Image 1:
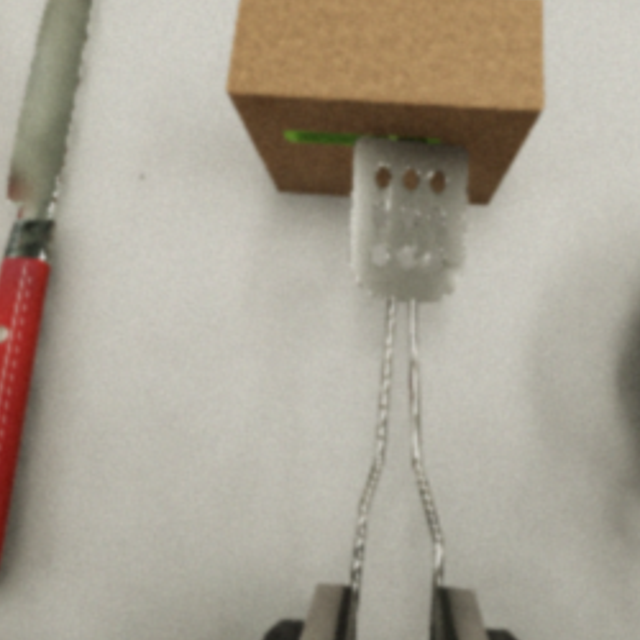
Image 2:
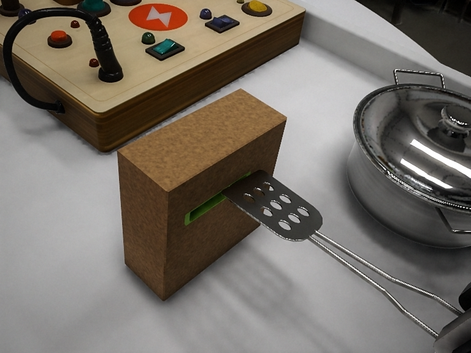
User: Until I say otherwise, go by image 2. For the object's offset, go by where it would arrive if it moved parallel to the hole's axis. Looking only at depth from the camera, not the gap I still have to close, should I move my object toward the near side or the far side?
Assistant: Toward the near side.
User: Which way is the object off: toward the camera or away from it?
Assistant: Away from the camera, 5 mm.
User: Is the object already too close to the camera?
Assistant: No
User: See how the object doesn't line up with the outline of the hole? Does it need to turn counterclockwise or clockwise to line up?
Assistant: counterclockwise
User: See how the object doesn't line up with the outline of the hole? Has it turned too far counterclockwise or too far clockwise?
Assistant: clockwise
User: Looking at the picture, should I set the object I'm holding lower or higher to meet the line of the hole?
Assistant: lower
